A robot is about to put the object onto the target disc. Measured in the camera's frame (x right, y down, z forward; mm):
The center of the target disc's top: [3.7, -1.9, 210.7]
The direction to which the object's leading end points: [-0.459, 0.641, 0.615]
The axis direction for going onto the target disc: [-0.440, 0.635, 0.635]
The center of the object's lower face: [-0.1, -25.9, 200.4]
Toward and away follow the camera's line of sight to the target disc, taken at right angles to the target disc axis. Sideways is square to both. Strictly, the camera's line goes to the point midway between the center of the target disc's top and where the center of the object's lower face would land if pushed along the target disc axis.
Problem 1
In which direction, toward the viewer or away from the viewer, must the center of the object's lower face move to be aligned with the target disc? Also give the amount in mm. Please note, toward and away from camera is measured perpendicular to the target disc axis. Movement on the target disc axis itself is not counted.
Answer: toward, 3.9 mm
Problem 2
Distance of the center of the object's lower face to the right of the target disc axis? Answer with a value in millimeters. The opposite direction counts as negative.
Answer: -16.6
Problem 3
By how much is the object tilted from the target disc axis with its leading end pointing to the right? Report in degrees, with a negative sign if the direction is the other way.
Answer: -1
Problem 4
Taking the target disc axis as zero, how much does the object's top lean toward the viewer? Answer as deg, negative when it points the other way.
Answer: -1
